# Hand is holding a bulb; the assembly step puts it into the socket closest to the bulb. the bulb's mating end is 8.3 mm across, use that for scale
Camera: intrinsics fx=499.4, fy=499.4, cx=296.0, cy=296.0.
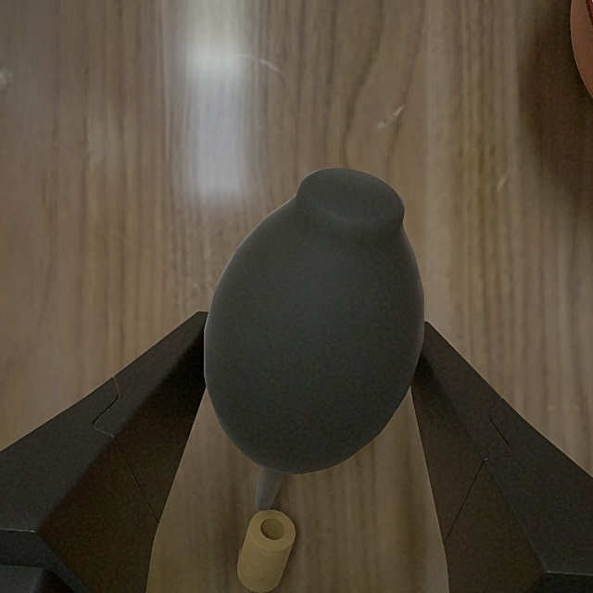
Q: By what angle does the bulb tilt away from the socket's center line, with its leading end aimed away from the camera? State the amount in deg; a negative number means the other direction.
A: 16.2
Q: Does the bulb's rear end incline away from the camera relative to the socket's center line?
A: no
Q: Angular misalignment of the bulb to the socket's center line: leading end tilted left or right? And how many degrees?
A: 0.2° right
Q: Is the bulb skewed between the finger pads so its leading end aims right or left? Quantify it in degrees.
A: 10.9° left
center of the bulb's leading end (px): [263, 503]
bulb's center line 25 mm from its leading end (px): [272, 470]
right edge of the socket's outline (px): [284, 533]
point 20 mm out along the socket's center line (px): [284, 492]
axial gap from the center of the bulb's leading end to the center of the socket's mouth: 11.7 mm
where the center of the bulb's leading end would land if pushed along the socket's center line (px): [256, 524]
